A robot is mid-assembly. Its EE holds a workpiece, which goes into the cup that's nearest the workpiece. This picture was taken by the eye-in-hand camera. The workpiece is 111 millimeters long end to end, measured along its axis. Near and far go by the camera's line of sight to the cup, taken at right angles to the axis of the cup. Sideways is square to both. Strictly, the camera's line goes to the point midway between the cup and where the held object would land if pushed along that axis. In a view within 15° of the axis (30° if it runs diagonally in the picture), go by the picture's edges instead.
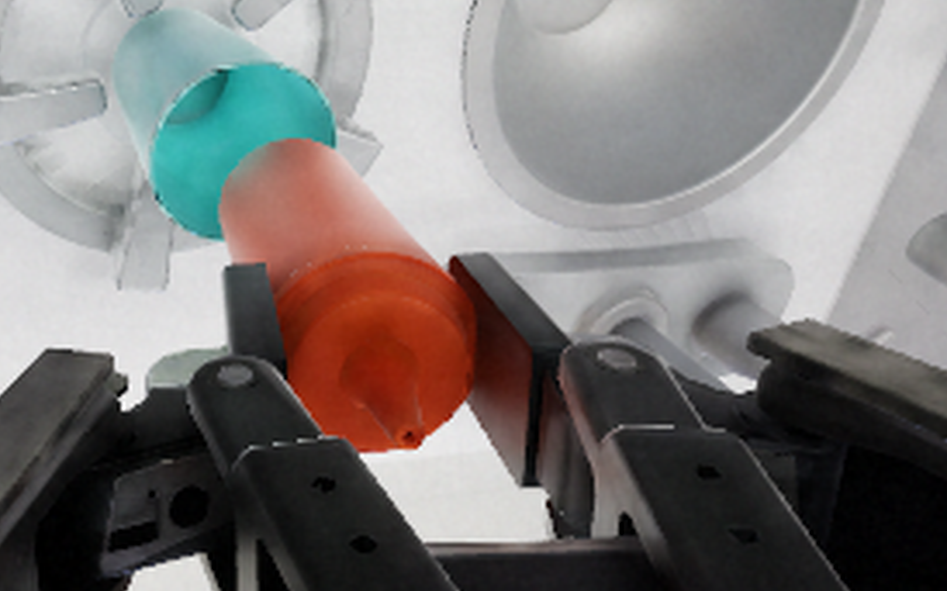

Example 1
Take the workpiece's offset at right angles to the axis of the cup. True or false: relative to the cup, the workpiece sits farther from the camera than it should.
True
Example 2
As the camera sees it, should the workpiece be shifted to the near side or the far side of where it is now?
the near side
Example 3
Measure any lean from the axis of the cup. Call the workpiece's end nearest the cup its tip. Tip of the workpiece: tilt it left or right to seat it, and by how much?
Left by 3°
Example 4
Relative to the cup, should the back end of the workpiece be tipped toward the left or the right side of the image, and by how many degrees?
Toward the right side, 3 degrees
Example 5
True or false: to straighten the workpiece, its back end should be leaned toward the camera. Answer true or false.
false
